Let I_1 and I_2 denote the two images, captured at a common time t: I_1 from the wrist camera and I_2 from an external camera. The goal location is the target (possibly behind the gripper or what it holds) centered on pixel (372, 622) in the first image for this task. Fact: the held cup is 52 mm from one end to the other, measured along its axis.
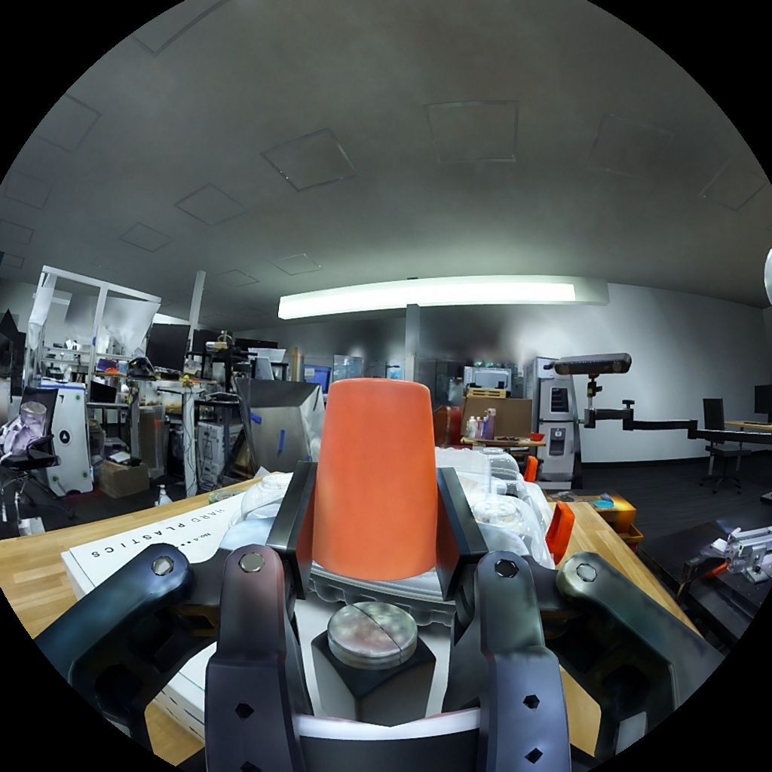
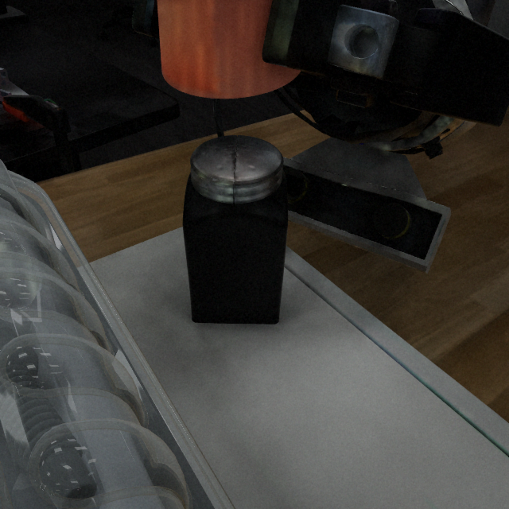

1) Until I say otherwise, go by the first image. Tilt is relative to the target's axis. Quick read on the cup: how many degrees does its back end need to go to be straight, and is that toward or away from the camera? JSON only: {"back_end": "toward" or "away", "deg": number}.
{"back_end": "toward", "deg": 6}
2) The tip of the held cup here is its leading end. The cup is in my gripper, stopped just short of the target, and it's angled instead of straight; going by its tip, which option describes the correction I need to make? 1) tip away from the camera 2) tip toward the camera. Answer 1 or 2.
1
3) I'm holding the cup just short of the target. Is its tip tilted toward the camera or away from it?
Toward the camera.
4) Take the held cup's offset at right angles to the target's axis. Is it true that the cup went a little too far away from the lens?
Yes
